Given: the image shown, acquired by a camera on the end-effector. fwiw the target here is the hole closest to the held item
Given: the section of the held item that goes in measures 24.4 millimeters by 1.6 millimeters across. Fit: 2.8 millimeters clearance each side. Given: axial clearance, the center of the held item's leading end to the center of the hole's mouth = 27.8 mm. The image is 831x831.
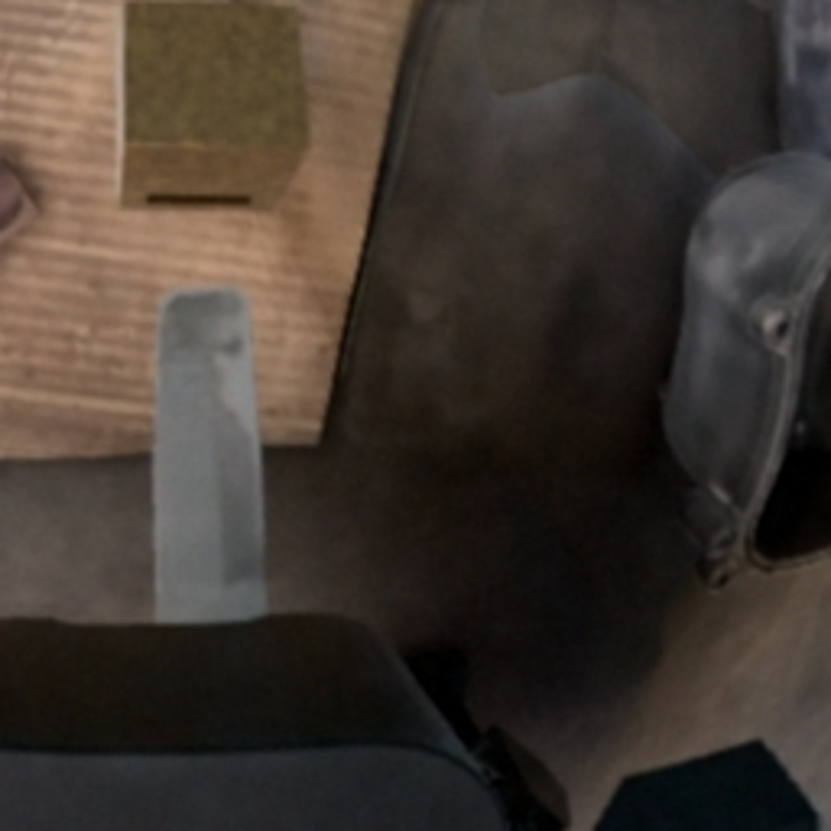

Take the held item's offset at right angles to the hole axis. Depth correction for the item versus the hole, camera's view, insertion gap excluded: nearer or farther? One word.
farther
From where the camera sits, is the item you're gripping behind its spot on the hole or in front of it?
In front
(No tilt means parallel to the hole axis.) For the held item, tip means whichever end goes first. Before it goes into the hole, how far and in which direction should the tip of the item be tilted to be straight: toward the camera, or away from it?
5° toward the camera
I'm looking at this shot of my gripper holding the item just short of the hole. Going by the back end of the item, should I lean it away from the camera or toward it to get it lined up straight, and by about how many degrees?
Away from the camera, 5°
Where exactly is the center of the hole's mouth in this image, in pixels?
(199, 199)
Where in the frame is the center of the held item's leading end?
(204, 288)
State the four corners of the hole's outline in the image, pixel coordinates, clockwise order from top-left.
(146, 193), (255, 195), (250, 205), (144, 203)
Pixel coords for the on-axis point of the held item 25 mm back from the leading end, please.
(206, 384)
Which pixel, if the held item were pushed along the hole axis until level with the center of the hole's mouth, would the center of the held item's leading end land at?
(200, 186)
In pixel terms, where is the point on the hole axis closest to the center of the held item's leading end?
(203, 297)
